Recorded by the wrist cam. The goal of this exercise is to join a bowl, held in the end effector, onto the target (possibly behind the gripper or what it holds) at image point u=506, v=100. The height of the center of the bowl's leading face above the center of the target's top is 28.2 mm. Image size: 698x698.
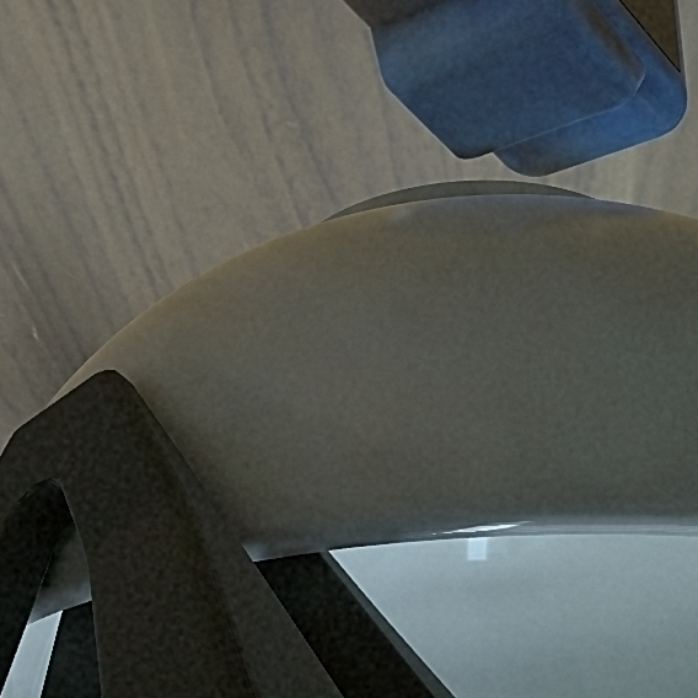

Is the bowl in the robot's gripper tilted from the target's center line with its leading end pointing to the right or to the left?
left

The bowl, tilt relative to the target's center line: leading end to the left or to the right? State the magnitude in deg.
left, 7 deg

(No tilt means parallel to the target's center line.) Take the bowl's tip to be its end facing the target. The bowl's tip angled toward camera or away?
toward

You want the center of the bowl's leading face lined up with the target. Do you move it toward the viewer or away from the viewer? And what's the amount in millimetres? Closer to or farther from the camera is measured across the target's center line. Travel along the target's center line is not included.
toward, 9.2 mm

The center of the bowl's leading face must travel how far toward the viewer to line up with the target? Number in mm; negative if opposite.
9.2
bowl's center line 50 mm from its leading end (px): x=499, y=632
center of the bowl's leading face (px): x=463, y=285

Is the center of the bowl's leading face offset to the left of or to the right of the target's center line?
left
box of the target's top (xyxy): [384, 23, 631, 168]
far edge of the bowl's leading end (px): x=462, y=372
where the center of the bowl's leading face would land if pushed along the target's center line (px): x=468, y=137
